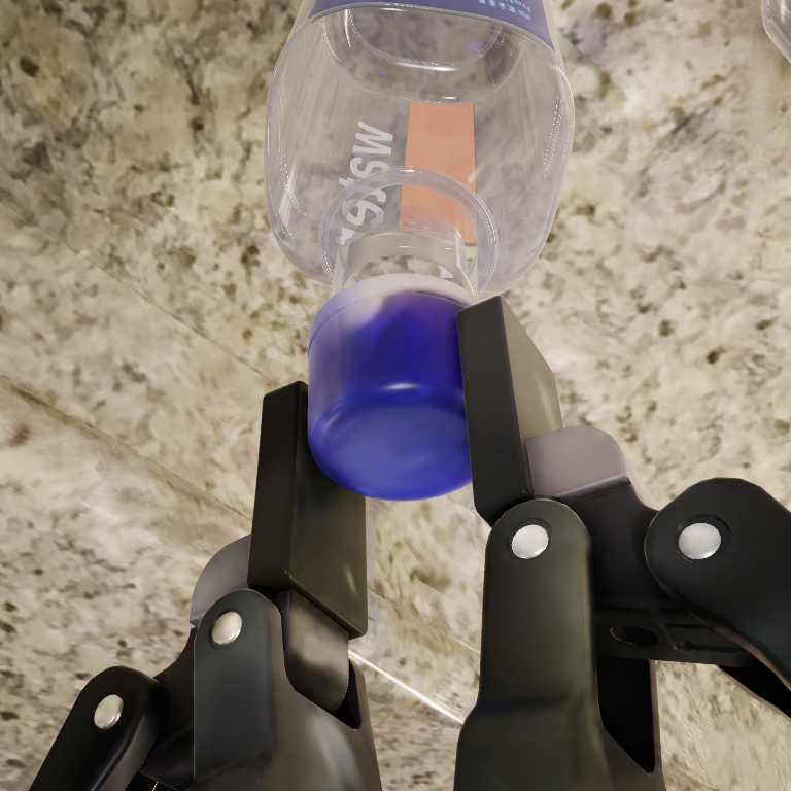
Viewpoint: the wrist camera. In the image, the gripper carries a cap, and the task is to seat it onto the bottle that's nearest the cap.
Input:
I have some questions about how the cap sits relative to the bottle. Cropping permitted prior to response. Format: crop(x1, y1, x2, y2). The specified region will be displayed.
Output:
crop(190, 140, 570, 520)
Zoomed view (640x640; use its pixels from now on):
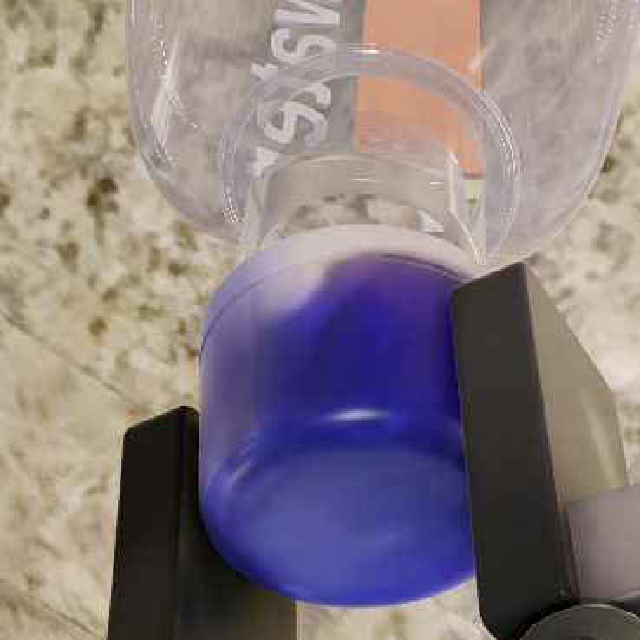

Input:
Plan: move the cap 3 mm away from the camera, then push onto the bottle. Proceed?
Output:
Not yet. That move goes the wrong way. Swing the cap's back end 6° left and 9° towards the camera, pivoting on its leading end. Shift the cap 3 mm towards the camera. Then guide it straight on.

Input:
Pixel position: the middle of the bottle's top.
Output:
x=359, y=286

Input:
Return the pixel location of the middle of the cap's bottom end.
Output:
x=356, y=338

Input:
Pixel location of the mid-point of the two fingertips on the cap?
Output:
x=370, y=403

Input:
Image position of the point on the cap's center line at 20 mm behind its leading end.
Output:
x=365, y=499

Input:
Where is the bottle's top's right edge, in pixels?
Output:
x=487, y=296

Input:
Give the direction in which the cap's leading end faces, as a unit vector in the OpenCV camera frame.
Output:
[-0.04, -0.76, 0.65]

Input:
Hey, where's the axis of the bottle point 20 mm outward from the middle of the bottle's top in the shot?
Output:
x=349, y=415

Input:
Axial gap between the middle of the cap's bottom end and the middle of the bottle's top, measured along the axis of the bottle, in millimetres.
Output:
5 mm

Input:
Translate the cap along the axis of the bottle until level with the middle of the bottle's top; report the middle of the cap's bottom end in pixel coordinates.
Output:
x=358, y=310

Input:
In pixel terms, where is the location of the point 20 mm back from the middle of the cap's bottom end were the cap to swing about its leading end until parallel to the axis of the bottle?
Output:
x=346, y=475
